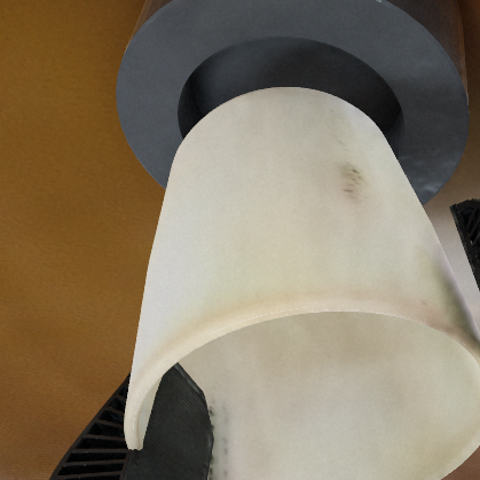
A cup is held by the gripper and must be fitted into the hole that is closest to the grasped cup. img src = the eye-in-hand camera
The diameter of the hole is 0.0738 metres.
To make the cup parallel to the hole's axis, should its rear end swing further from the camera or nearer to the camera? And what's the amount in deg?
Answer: further, 10°

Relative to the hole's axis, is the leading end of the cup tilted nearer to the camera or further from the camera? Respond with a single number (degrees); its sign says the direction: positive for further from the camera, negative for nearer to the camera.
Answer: 10
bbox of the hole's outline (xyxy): [177, 36, 404, 206]
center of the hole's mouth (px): (290, 131)
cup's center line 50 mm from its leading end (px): (297, 294)
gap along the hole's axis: 20.0 mm
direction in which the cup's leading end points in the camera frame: [-0.10, -0.65, 0.75]
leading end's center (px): (282, 176)
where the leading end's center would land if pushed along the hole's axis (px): (289, 131)

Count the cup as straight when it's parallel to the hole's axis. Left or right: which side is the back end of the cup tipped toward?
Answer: Right

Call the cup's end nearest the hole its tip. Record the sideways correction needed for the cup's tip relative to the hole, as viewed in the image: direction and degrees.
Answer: Right, 10°
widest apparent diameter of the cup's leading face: 211 px
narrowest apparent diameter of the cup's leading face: 167 px
